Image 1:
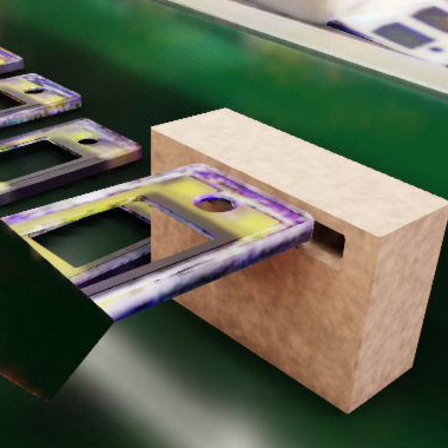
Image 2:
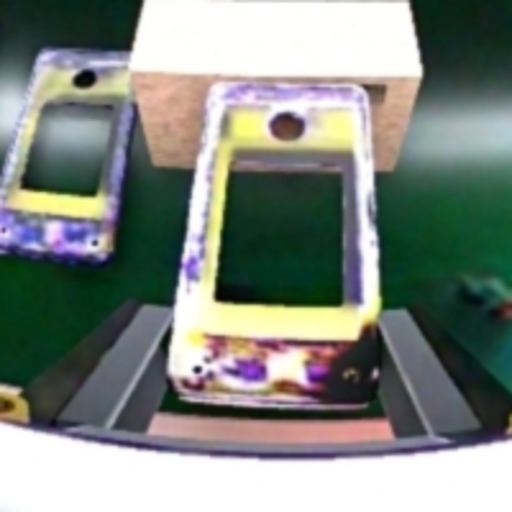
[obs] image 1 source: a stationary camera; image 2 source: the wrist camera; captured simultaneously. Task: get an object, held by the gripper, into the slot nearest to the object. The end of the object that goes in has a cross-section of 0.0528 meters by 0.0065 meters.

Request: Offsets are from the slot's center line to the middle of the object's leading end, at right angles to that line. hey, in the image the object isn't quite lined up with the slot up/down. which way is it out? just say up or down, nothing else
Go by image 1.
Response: up
